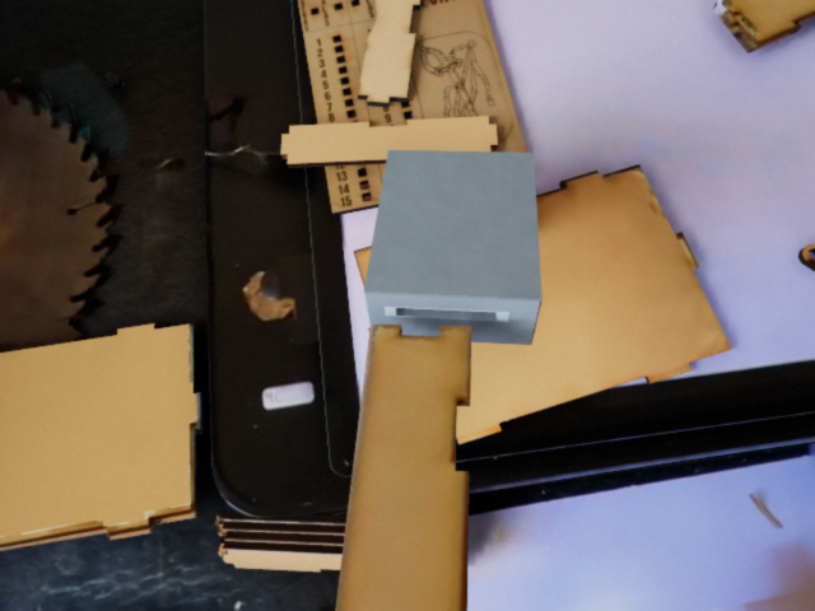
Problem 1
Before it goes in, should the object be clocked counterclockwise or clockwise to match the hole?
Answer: clockwise
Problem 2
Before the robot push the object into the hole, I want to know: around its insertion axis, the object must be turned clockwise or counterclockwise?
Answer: Clockwise
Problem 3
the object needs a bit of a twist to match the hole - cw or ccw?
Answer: cw
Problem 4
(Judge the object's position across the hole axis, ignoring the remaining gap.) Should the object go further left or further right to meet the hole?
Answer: right
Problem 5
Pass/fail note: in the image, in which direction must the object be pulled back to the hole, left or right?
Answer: Right
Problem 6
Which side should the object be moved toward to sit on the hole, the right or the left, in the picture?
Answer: right
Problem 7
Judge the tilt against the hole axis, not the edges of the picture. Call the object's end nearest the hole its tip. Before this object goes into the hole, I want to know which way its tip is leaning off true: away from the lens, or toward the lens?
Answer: Toward the lens
